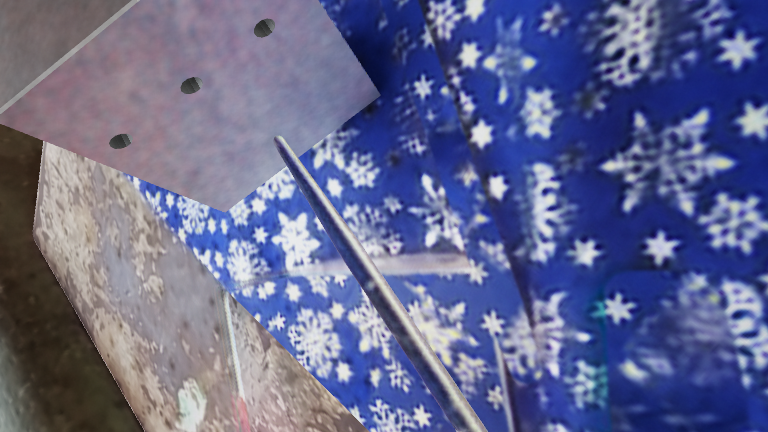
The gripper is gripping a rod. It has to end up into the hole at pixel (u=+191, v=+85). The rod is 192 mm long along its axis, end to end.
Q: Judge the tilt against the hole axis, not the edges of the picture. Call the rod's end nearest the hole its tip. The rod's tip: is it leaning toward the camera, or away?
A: toward
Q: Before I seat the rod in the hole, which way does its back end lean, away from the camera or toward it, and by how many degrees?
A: Away from the camera, by 4 degrees.
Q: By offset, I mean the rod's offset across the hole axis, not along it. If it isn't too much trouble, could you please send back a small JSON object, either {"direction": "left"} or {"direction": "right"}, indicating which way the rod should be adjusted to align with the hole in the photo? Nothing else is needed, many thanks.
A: {"direction": "left"}
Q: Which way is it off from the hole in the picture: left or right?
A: Right
